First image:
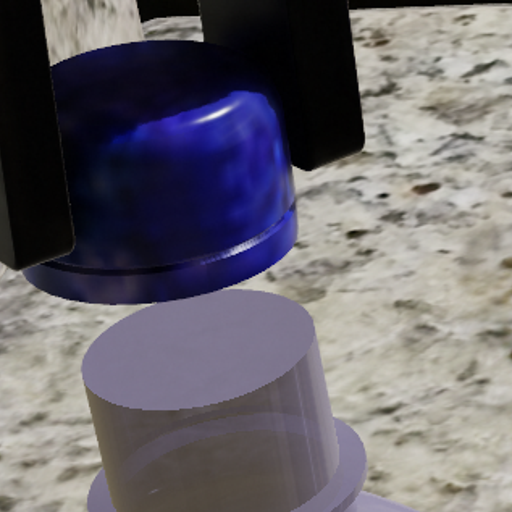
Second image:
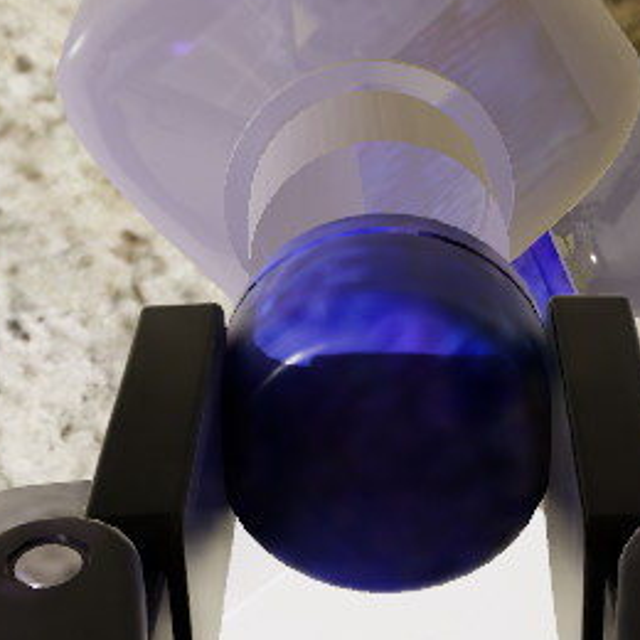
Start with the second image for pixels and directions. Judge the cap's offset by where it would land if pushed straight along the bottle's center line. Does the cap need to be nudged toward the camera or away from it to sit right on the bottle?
Toward it
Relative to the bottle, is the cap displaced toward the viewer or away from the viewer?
Away from the viewer
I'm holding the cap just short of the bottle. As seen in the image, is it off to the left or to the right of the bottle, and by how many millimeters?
To the left, 1 mm
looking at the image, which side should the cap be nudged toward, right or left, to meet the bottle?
right
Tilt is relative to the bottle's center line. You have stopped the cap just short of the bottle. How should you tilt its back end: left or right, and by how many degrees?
Right, 5°
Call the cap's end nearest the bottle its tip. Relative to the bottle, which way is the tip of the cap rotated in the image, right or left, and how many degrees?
Right, 5 degrees
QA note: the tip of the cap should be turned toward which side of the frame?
Left
